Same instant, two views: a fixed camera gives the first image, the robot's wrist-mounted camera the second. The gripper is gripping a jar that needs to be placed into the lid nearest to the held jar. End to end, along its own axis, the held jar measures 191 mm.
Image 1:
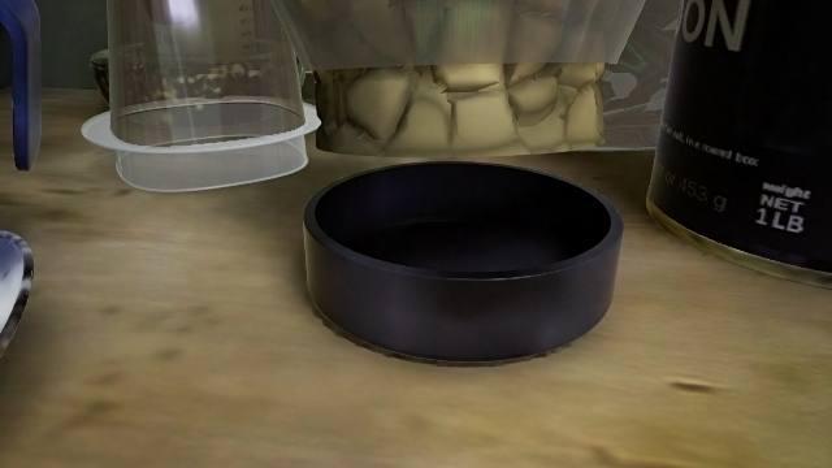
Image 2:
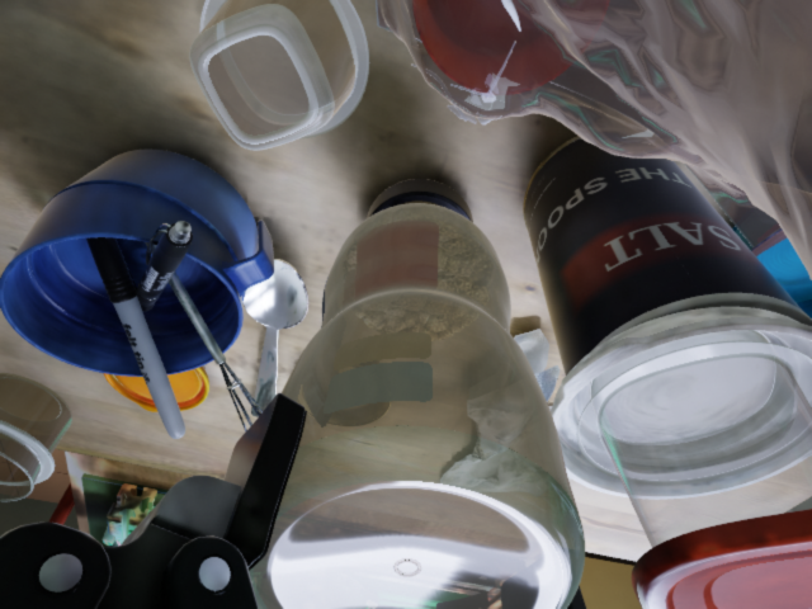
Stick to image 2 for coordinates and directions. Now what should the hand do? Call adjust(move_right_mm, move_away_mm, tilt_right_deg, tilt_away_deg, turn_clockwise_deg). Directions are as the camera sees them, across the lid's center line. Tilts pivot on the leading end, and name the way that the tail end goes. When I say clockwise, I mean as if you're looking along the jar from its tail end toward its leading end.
adjust(0.3, 2.7, 0, 11, 0)
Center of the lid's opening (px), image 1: (460, 206)
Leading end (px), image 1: (458, 142)
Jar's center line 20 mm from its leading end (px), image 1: (458, 39)
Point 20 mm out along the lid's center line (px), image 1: (464, 110)
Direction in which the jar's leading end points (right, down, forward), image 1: [0.02, 0.97, 0.23]
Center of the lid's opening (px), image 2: (419, 242)
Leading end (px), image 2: (418, 250)
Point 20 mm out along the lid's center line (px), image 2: (418, 261)
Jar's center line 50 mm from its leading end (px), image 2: (417, 292)
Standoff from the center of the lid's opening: 13 mm
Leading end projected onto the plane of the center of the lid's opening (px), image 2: (418, 238)
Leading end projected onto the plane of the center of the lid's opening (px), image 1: (456, 202)
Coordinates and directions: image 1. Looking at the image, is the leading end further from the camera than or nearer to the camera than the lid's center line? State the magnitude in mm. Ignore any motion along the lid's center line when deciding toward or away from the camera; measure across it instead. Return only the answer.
Further, 3 mm
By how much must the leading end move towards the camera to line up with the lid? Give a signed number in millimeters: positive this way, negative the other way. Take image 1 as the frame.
+3
